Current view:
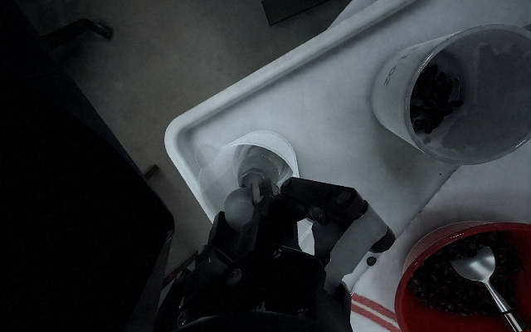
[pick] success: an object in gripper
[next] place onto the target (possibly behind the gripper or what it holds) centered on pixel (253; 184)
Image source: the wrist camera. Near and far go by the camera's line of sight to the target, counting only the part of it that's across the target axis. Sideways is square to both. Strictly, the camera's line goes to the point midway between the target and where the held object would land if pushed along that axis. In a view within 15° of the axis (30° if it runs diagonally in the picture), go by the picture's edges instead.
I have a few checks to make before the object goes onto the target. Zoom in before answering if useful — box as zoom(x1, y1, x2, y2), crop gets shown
zoom(190, 150, 290, 250)
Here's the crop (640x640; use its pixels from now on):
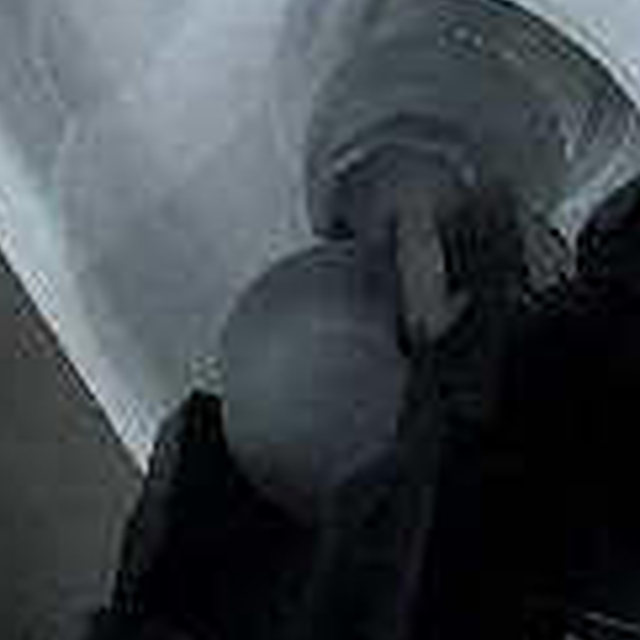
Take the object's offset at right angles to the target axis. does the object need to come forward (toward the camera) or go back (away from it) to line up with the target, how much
forward, 4 mm
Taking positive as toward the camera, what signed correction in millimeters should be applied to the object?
+4 mm
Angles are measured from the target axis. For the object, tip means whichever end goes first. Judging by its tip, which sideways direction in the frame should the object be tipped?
Right
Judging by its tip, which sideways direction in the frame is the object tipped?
Left
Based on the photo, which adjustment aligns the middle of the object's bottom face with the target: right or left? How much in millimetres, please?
left, 2 mm
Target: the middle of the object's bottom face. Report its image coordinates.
[355, 367]
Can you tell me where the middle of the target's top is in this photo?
[405, 221]
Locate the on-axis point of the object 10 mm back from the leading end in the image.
[354, 410]
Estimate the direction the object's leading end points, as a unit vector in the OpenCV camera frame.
[-0.06, -0.31, 0.95]
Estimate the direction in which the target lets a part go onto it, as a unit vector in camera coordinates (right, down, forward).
[0.14, -0.31, 0.94]
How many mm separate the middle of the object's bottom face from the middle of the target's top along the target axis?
33 mm
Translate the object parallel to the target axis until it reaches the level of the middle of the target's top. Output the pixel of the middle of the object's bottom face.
[408, 253]
